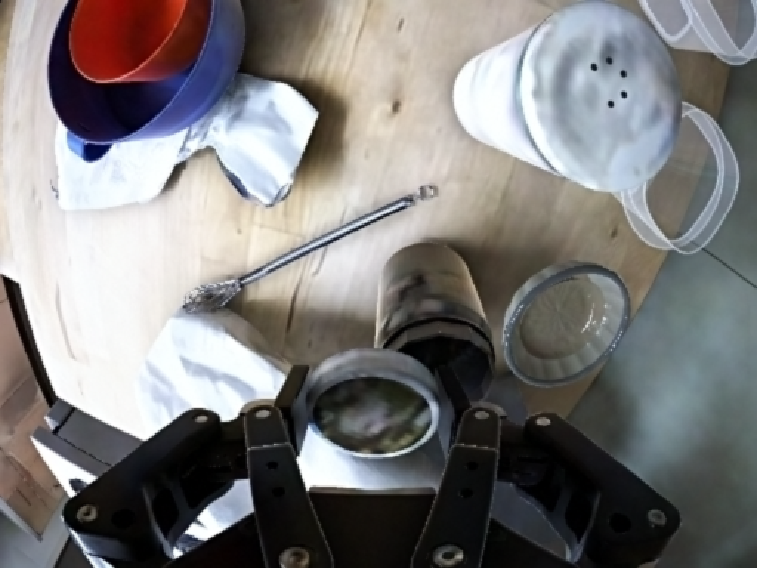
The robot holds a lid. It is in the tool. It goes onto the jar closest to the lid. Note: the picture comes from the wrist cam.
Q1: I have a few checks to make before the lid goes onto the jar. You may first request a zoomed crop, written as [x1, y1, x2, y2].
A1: [140, 138, 570, 568]
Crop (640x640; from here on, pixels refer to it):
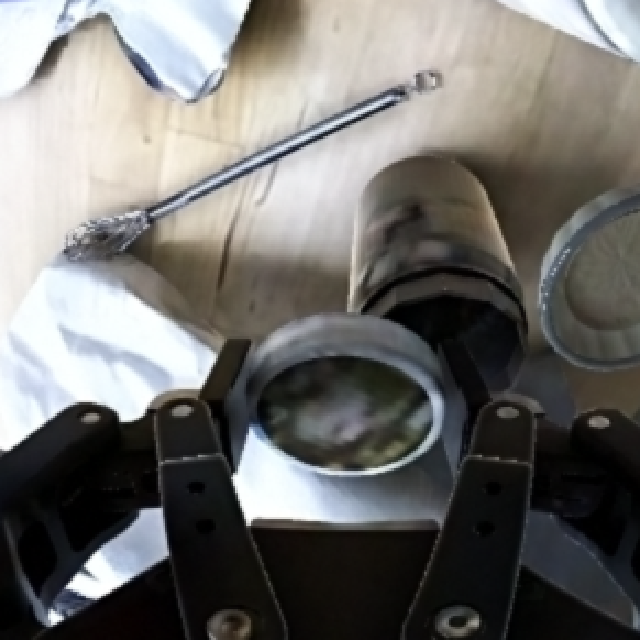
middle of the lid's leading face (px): (345, 388)
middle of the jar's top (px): (444, 362)
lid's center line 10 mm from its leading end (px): (344, 414)
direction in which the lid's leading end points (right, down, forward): [0.02, -0.47, 0.88]
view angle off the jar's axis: 43°
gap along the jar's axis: 3 mm
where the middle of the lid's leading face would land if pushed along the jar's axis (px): (346, 379)
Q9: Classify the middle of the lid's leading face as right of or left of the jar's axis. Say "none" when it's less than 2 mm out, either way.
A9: left
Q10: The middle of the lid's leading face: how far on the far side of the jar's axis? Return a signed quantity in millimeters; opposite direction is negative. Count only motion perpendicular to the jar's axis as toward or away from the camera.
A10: +5
